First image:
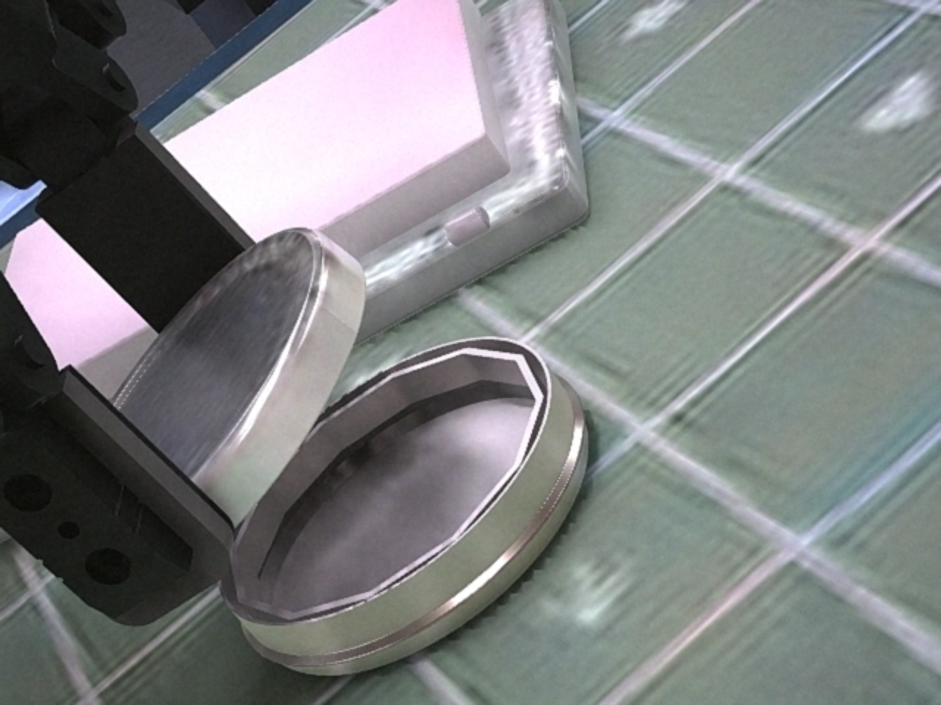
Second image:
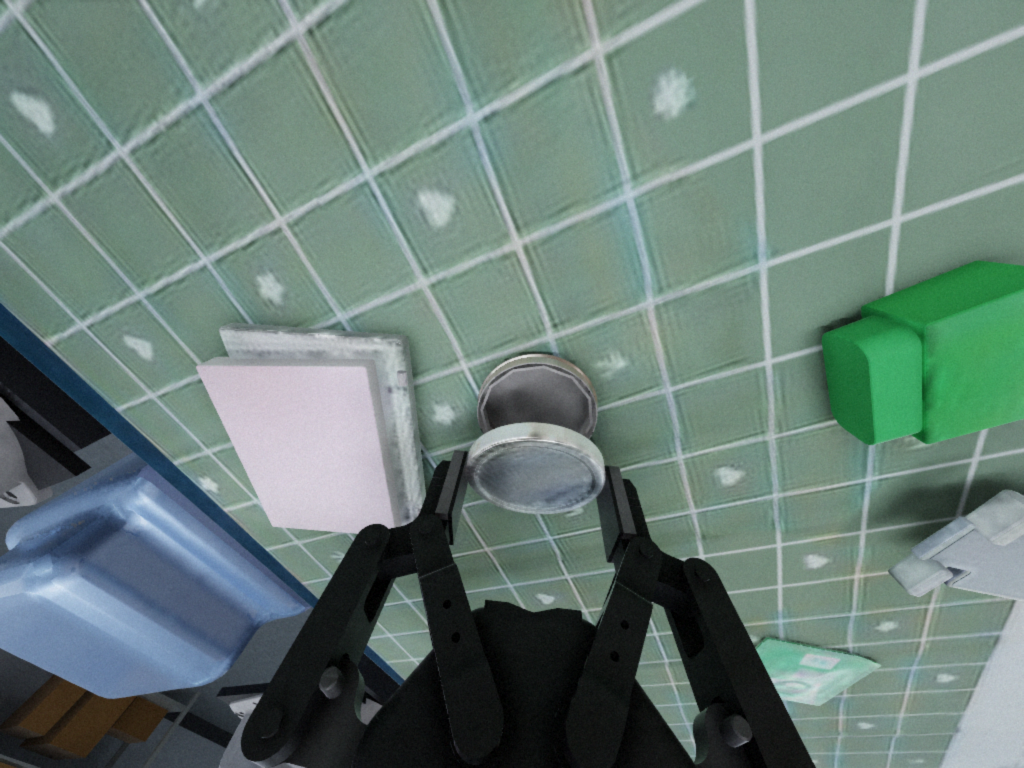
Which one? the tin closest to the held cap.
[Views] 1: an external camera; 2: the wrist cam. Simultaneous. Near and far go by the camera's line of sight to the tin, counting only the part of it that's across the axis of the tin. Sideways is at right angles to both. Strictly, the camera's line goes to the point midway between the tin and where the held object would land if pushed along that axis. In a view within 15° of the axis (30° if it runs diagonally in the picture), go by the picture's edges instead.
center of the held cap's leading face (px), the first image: [226, 427]
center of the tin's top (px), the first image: [380, 474]
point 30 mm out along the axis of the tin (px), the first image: [273, 339]
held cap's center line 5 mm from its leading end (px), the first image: [201, 409]
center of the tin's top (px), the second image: [536, 417]
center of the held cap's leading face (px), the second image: [534, 466]
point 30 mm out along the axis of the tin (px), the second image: [535, 454]
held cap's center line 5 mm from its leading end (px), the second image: [534, 475]
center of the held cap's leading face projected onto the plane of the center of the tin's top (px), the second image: [535, 440]
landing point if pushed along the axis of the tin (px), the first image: [302, 518]

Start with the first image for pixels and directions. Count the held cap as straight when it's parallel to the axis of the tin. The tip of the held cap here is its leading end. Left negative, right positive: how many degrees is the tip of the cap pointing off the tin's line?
14°

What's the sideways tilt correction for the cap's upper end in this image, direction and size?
Right, 14°

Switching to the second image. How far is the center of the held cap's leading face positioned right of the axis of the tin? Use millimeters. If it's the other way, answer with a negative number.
0.0
